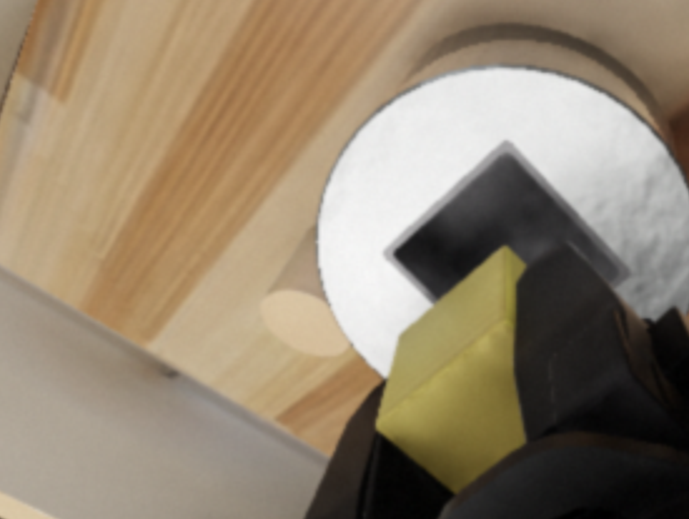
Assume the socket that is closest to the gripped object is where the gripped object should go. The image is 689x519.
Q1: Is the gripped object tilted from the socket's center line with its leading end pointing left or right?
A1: Left

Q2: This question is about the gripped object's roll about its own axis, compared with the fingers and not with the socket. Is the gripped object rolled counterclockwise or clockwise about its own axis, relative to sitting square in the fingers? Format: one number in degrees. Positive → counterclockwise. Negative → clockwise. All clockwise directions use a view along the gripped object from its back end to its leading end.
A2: -1

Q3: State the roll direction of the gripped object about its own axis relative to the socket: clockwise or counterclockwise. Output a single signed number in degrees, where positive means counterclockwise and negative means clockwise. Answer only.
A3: 0

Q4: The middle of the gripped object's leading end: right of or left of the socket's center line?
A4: Right

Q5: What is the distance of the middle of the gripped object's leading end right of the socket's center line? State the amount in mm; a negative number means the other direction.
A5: +1.6

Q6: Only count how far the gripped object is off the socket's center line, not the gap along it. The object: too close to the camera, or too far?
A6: Too far

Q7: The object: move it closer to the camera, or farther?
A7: Closer

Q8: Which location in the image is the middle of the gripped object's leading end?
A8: (504, 340)

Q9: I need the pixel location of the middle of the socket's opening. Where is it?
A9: (506, 263)

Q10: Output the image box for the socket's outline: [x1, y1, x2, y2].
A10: [390, 149, 622, 364]

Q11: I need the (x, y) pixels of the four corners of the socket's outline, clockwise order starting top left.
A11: (390, 254), (506, 149), (622, 272), (505, 364)

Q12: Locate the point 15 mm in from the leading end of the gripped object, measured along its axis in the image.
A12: (504, 385)

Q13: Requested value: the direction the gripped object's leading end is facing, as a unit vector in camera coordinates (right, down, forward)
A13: [0.00, -0.41, 0.91]

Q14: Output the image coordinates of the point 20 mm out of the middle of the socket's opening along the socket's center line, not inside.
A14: (499, 310)

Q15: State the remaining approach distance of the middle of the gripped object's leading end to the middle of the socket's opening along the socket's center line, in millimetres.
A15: 6.7 mm

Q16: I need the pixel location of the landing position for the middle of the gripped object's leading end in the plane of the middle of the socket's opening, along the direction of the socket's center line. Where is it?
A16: (506, 324)

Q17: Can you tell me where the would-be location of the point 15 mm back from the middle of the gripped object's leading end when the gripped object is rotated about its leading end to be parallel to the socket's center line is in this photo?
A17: (499, 384)

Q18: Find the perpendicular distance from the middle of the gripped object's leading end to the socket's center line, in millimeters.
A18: 12.9
